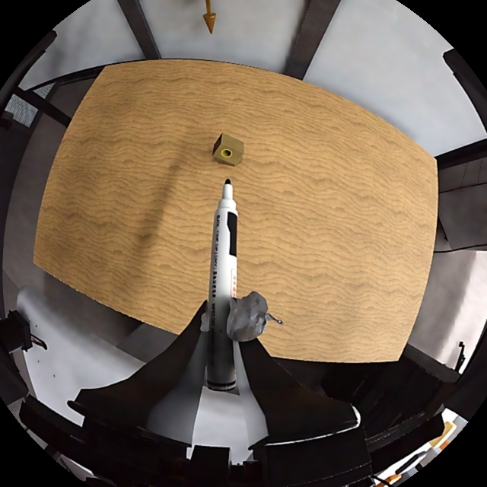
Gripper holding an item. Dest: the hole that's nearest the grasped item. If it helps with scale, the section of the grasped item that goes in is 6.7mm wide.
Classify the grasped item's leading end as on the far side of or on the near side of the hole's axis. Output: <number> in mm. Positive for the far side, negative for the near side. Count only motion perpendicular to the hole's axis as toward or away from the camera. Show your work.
Leading end at (228, 179), hole at (226, 153)
Gap along the axis ≈ 31.2 mm
Pushed straight in, it lands at (230, 150)
Its miss has a component of 3.3 px to the near side
Scale that way ≈ 0.9 px/mm
Offset = 3.3 / 0.9 = 3.7 mm
=> -3.7
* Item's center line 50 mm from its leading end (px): (224, 246)
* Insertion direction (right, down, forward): [0.00, -0.93, 0.38]
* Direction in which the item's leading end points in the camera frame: [0.01, -0.93, 0.37]
